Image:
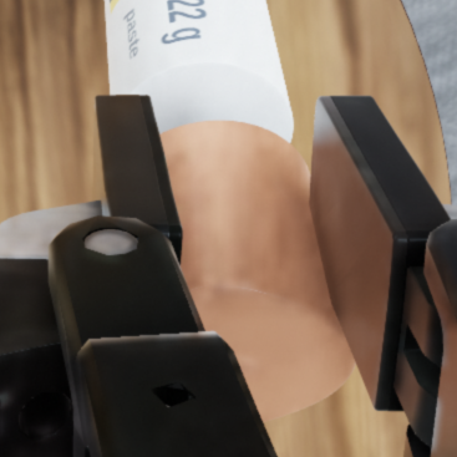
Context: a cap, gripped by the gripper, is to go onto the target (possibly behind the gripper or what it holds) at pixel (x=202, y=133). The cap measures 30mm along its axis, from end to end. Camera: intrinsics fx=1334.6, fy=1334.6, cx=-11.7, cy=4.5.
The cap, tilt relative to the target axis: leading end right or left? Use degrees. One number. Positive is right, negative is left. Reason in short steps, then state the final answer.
Leading end at x=211, y=195
20 mm back along its center line: x=230, y=303
If it were straight, that would be at x=226, y=304
The difference has a component of 3.5 px right
At about 7.96 px/mm, that's 3.5 / 7.96 = 0.4 mm
Its rear end leans asin(0.4 / 20) = 1° that way, so its leading end points left
=> -1
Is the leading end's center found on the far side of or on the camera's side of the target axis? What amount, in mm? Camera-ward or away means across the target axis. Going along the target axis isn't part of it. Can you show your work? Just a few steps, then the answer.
Leading end at x=211, y=195, target at x=202, y=133
Gap along the axis ≈ 15.3 mm
Pushed straight on, it lands at x=200, y=123
Its miss has a component of 9.7 px towards the camera
Scale that way ≈ 5.1 px/mm
Offset = 9.7 / 5.1 = 1.9 mm
=> camera's side, 1.9 mm
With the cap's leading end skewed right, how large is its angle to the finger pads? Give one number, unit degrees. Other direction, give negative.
0
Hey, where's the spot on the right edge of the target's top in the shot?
x=294, y=121
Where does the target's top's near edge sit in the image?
x=192, y=62
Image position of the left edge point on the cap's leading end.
x=112, y=208
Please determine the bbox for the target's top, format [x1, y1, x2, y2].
[113, 63, 294, 199]
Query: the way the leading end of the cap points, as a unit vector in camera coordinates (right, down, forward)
[0.02, -0.57, 0.82]
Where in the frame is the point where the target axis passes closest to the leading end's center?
x=212, y=204
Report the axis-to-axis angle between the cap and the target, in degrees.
1°
